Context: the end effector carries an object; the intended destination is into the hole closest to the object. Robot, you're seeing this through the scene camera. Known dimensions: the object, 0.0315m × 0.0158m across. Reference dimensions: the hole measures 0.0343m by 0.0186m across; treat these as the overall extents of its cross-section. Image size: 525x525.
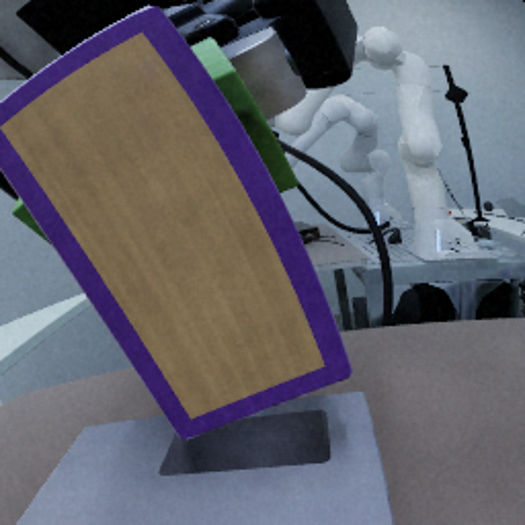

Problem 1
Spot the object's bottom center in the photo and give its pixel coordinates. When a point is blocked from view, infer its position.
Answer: (262,390)
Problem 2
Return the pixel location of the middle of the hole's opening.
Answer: (245,441)
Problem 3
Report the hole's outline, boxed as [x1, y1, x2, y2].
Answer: [156, 409, 331, 476]
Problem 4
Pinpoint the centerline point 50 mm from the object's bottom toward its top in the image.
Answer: (115,132)
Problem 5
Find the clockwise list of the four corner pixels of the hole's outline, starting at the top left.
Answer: (178,425), (326,409), (331,462), (156,476)
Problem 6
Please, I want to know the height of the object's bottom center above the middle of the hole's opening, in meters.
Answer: 0.0126 m
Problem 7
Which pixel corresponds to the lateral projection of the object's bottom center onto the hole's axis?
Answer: (231,387)
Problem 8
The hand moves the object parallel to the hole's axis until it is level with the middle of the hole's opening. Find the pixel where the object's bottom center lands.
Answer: (274,446)
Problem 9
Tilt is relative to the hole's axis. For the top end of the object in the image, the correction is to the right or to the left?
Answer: right
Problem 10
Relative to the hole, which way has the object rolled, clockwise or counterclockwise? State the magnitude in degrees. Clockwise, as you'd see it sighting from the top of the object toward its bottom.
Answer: Counterclockwise, 8°
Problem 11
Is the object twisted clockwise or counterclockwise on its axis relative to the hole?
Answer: Counterclockwise
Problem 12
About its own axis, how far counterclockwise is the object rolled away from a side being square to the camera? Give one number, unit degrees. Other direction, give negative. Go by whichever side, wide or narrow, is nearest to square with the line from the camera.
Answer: -8
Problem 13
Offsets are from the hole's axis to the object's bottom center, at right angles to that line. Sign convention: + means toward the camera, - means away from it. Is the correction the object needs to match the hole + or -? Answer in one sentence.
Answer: The correction is -.
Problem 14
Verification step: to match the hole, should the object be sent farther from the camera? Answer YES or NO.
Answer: YES
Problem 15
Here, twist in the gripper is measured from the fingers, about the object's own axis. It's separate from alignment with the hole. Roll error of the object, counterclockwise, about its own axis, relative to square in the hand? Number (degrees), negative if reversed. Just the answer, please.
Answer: 9
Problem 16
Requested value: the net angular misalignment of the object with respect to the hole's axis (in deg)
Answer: 12°
